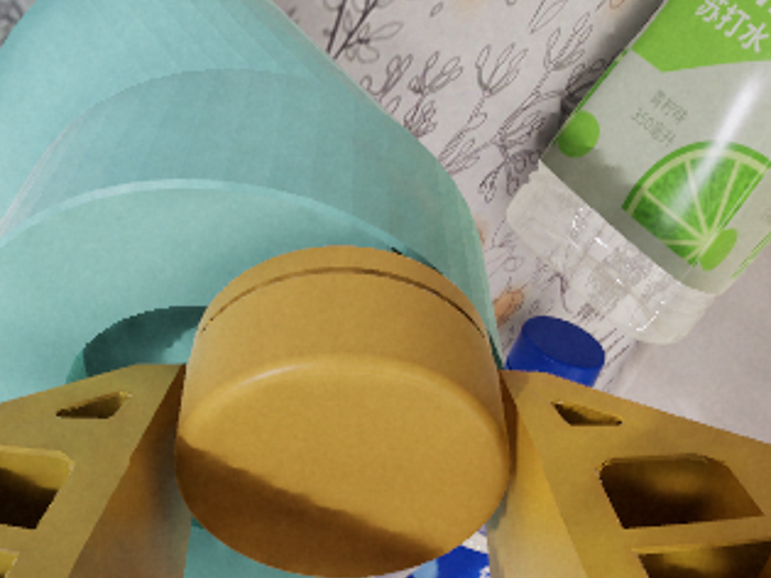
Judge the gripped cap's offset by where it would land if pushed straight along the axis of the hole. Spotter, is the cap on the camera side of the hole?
Yes
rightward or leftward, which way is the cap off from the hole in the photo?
rightward
